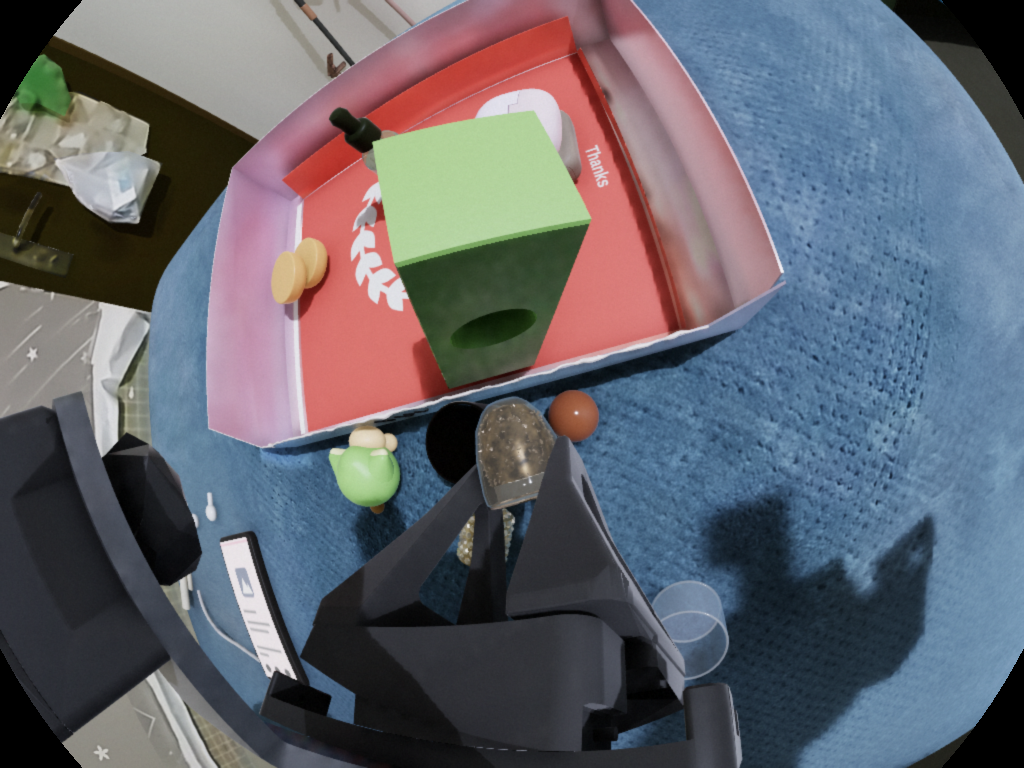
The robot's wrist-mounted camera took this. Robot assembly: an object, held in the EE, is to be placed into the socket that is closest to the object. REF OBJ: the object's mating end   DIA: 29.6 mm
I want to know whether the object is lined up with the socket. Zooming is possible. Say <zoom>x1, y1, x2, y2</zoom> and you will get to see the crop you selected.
<zoom>320, 210, 610, 500</zoom>
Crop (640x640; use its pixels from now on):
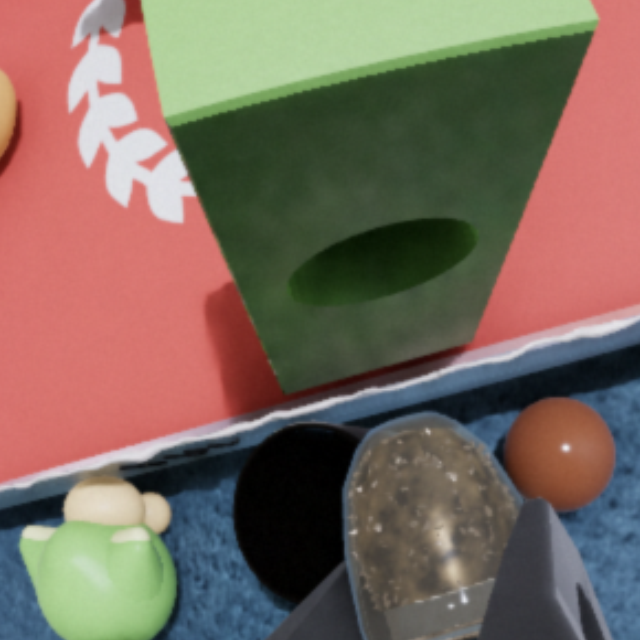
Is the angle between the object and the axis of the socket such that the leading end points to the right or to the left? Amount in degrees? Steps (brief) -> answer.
Leading end at [402, 424]
30 mm back along its center line: [457, 605]
If it were straight, that would be at [458, 605]
The difference has a component of 0.3 px to the left
At about 6.45 px/mm, that's 0.3 / 6.45 = 0.0 mm
Its rear end leans asin(0.0 / 30) = 0° that way
Answer: 0°
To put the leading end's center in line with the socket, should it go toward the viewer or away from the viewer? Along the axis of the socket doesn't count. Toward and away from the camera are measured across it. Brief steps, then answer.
Leading end at [402, 424], socket at [383, 265]
Gap along the axis ≈ 22.7 mm
Pushed straight in, it lands at [362, 293]
Its miss has a component of 21.1 px away from the viewer
Scale that way ≈ 2.06 px/mm
Offset = 21.1 / 2.06 = 10.2 mm
Answer: toward
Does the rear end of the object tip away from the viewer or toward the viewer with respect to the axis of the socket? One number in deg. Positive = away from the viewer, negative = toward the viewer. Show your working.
If it were straight, the object would be seen about 80° from end-on
It's seen about 79° from end-on
Its rear end leans 80 - 79 = 1° toward the viewer, so its leading end points away from the viewer
Answer: -1
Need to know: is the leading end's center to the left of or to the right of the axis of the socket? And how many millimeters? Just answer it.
left, 4.5 mm
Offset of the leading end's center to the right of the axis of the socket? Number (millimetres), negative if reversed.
-4.5
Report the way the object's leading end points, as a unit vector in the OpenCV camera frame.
[-0.29, -0.93, 0.22]
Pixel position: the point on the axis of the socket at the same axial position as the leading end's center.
[426, 404]
